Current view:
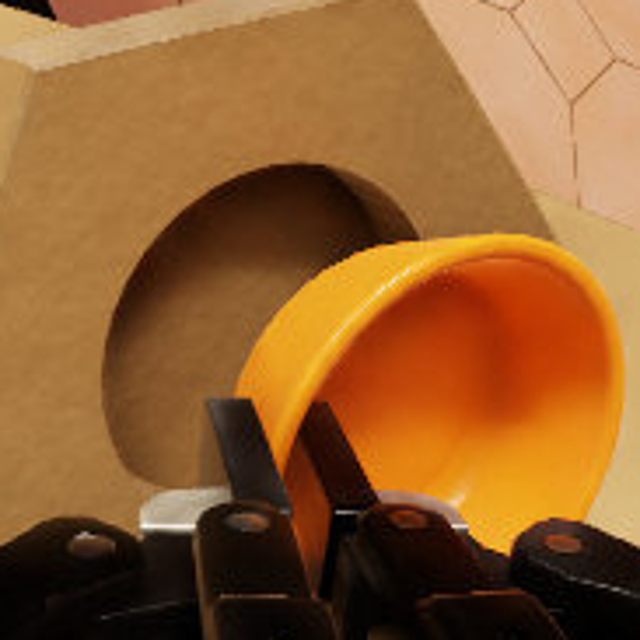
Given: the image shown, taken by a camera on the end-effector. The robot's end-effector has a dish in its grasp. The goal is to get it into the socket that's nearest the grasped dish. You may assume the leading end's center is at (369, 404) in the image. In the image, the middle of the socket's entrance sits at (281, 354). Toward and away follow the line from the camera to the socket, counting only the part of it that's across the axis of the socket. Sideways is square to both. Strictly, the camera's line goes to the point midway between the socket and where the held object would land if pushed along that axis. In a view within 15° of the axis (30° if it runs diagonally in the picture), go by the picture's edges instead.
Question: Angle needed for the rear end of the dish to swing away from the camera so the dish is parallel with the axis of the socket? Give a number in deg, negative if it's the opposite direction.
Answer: -1
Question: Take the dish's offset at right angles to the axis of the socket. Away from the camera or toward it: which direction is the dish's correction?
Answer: Toward the camera.
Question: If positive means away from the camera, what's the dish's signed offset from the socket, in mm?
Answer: +9.1 mm
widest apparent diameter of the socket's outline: 386 px
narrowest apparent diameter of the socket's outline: 308 px
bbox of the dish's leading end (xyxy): [224, 243, 494, 550]
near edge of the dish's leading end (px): (257, 332)
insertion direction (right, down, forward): [-0.40, -0.30, 0.87]
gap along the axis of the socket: 18.1 mm
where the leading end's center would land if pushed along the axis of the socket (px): (316, 370)
